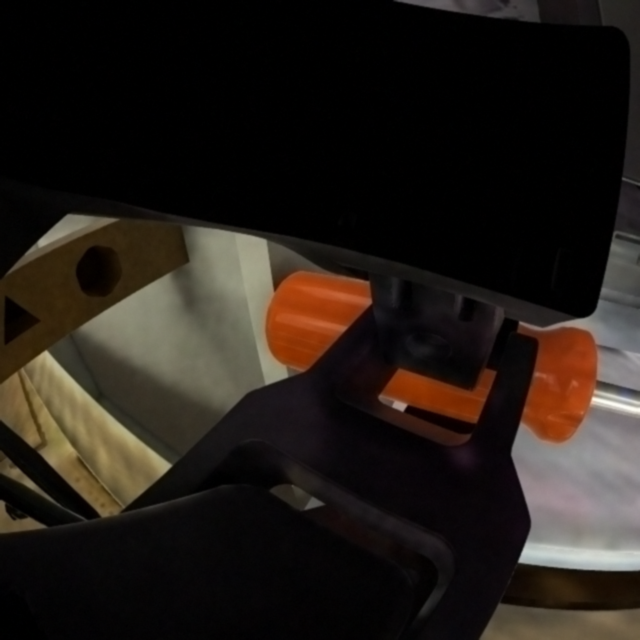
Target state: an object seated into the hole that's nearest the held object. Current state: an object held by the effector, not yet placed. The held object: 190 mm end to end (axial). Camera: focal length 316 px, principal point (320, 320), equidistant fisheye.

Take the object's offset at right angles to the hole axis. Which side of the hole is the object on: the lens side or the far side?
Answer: the lens side
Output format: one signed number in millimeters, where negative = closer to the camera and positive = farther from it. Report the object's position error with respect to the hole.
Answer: -1.6
